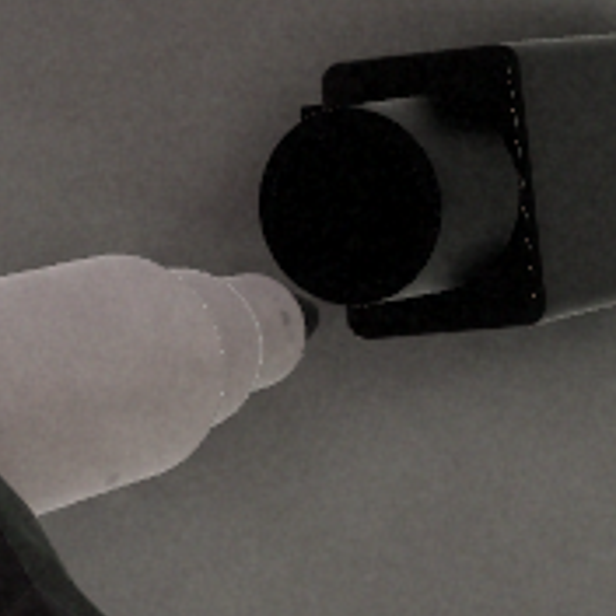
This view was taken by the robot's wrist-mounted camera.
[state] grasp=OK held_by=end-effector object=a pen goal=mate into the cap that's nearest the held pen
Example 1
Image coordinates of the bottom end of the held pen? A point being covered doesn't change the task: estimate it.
[303, 316]
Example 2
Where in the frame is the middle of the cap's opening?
[347, 206]
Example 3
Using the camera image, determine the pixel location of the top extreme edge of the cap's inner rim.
[332, 127]
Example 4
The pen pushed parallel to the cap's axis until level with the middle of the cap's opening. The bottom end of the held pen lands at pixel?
[370, 301]
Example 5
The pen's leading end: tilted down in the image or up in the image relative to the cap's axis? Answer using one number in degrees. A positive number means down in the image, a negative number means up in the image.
-1
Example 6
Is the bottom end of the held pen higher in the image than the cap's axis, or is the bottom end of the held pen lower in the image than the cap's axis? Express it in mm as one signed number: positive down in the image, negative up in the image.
4.5
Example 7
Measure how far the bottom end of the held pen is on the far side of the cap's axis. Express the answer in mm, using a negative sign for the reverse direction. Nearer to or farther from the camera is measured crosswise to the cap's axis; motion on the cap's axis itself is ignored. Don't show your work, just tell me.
-0.2
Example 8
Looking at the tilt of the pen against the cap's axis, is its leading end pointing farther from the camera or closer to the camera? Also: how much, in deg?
0°
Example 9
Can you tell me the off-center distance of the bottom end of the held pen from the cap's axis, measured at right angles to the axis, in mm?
4.5 mm
